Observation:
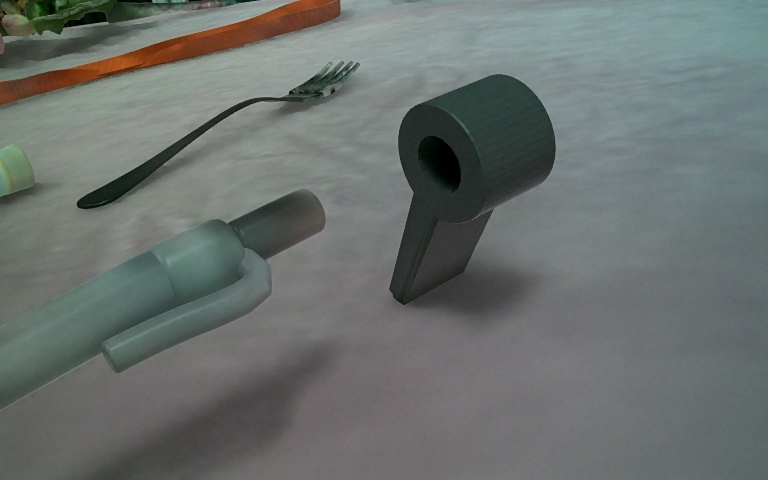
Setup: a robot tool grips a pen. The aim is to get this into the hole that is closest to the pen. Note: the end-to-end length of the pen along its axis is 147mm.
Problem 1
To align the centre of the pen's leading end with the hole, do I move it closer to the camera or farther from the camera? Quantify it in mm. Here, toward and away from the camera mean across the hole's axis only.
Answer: 4.5 mm closer
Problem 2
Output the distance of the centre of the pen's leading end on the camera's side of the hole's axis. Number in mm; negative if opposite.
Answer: -4.5
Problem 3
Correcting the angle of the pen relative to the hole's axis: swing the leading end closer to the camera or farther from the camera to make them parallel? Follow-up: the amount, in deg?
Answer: 1° farther
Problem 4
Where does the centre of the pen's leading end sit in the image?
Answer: (314, 207)
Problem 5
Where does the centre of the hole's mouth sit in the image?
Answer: (438, 165)
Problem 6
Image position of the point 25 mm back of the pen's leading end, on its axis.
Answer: (219, 258)
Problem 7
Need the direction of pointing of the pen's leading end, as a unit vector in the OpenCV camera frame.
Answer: [0.75, -0.44, 0.50]
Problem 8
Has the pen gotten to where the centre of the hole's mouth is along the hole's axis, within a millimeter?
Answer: No
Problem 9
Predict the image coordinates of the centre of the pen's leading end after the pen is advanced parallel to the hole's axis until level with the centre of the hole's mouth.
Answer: (424, 158)
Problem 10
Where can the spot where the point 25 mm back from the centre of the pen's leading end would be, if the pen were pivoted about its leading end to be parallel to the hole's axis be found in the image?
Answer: (216, 251)
